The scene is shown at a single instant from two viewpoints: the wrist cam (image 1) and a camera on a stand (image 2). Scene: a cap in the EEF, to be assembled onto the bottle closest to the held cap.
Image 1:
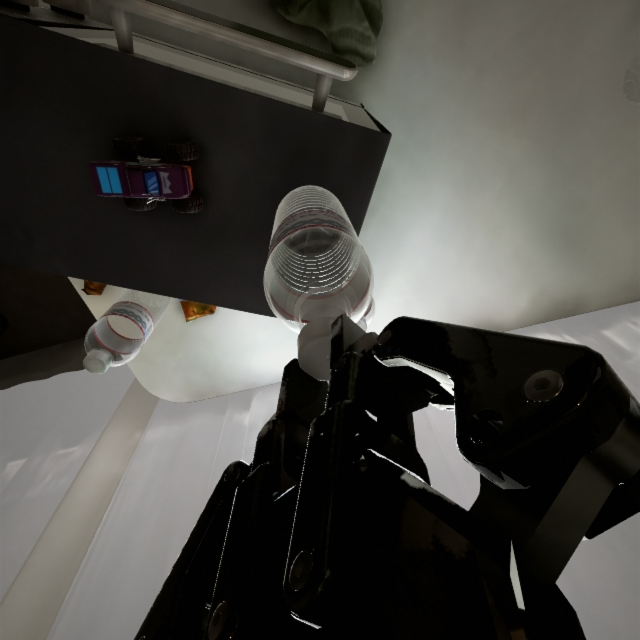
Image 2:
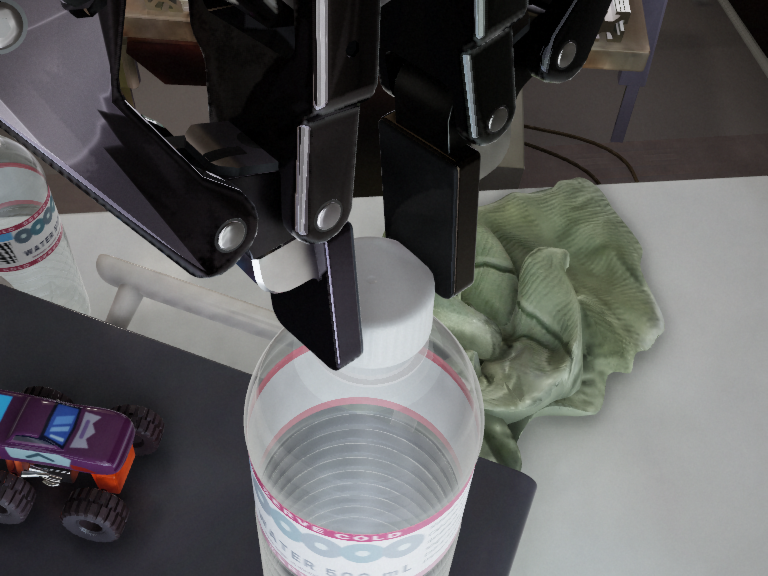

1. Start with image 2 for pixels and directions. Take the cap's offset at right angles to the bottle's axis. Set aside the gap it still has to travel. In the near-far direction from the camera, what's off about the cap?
It's too near the camera.
